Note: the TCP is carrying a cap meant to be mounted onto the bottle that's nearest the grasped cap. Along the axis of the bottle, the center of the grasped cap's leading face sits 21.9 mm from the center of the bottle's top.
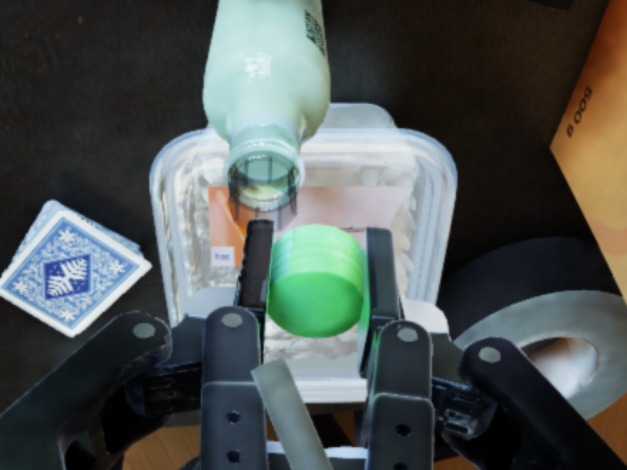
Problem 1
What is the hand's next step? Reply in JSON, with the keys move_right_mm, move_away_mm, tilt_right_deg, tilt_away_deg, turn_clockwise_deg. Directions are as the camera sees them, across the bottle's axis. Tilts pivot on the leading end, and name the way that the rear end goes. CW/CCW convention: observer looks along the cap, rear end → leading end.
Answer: {"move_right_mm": -15.1, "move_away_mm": -0.5, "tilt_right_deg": 4, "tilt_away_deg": 0, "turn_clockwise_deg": 0}
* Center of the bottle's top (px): (263, 208)
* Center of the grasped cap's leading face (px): (317, 259)
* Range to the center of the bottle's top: 21.4 cm
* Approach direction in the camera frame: [-0.01, -0.57, 0.82]
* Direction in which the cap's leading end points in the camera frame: [0.06, -0.58, 0.81]
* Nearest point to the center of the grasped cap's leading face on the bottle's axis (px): (261, 259)
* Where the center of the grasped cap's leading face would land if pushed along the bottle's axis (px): (314, 209)
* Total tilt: 4 deg
